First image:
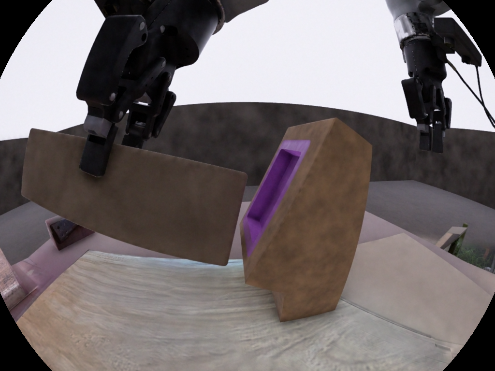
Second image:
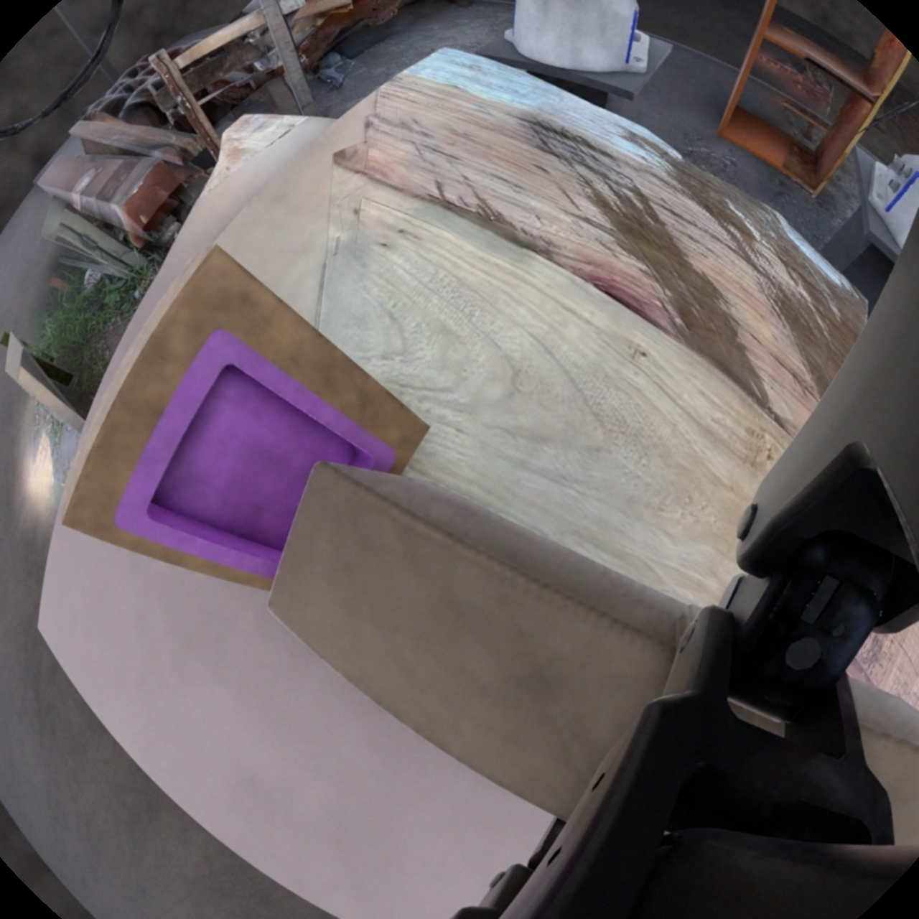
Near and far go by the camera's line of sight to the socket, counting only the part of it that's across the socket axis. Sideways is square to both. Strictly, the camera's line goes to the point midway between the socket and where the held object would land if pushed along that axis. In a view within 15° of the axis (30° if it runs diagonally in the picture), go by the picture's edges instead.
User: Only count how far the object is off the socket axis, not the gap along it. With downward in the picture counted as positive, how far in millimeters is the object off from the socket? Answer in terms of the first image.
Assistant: +29.2 mm
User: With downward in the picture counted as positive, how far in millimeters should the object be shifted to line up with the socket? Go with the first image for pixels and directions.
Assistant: -29.2 mm
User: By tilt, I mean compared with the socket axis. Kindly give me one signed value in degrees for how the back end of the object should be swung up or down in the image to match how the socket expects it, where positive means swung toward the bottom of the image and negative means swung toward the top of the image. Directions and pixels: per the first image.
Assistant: -11.5°
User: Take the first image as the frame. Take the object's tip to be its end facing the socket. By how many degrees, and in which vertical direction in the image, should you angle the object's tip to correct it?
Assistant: 11.5° down
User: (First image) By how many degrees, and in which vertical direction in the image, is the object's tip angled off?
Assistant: 11.5° up
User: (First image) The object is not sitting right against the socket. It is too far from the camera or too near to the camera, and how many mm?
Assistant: Too far from the camera, by 9.0 mm.
